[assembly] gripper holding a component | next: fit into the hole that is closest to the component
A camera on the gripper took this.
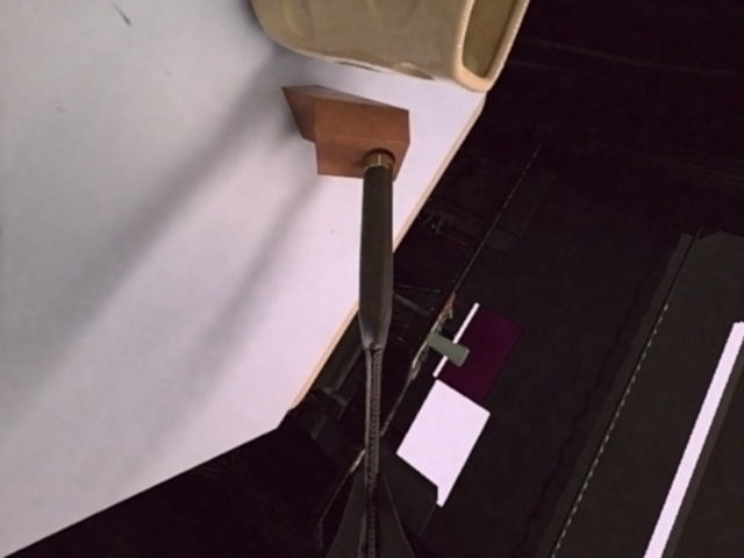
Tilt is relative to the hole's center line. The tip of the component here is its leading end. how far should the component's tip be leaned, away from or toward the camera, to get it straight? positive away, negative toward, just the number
+1.8°
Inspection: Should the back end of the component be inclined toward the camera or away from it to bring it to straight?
The back end should be inclined 1.8° toward the camera.
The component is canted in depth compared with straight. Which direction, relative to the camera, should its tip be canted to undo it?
Away from the camera
